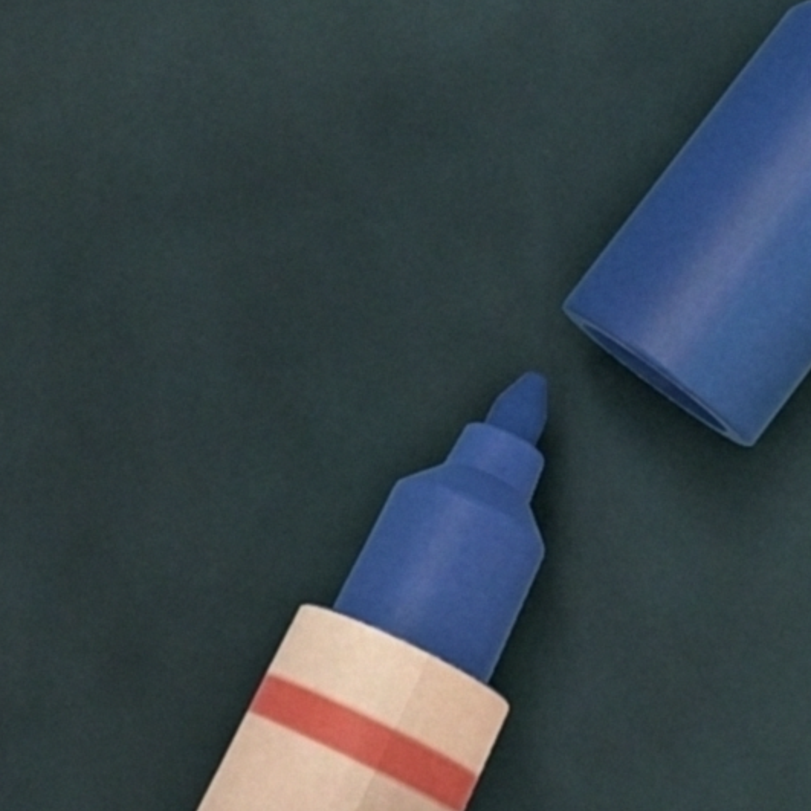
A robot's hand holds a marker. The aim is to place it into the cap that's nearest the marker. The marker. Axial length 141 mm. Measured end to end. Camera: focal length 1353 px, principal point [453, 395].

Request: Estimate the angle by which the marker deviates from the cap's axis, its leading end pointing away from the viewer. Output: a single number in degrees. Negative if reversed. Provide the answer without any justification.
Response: 18
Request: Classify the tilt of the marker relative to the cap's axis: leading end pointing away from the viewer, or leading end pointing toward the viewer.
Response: away
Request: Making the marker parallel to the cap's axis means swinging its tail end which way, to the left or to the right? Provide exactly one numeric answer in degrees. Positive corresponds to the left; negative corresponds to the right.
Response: 12
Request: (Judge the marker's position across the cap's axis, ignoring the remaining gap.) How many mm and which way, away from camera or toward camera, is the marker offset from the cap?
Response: 3 mm away from the camera.
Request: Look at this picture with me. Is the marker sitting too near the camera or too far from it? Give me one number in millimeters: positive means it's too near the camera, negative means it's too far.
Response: -3 mm
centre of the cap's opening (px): [653, 377]
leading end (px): [538, 374]
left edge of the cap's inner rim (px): [584, 325]
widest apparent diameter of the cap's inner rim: 174 px
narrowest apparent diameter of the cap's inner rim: 13 px
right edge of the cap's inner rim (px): [723, 429]
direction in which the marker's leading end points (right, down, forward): [0.42, -0.86, 0.29]
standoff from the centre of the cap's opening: 5 mm
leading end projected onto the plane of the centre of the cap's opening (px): [577, 323]
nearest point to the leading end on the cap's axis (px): [613, 430]
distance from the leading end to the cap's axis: 8 mm
